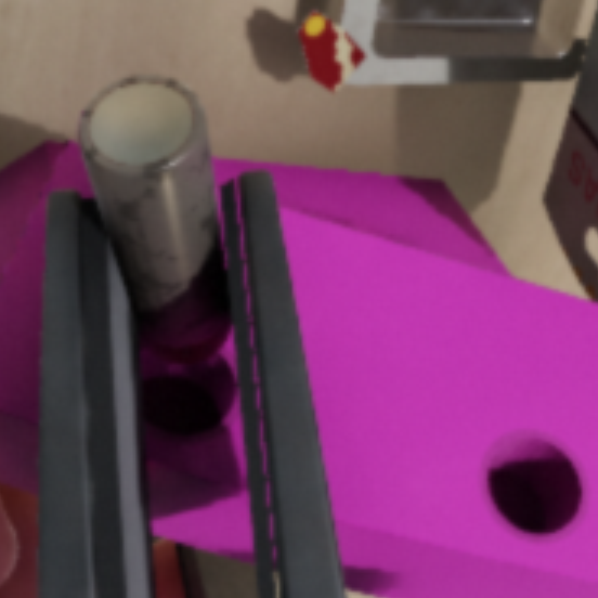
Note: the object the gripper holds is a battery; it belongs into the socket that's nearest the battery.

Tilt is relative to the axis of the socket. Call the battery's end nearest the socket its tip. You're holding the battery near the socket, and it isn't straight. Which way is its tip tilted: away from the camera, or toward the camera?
away
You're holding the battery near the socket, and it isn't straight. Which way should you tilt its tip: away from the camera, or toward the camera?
toward
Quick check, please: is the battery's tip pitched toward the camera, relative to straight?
No
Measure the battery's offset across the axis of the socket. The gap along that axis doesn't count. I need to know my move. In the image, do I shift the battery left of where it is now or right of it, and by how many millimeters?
Right of it, 2 mm
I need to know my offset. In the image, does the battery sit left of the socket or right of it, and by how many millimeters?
Left of it, 2 mm
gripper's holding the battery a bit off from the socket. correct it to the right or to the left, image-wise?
to the right
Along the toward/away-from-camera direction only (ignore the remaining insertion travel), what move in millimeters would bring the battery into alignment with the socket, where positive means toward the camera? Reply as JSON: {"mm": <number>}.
{"mm": 4}
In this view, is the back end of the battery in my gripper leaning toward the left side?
Yes
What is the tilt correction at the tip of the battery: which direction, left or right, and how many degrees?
Left, 12°
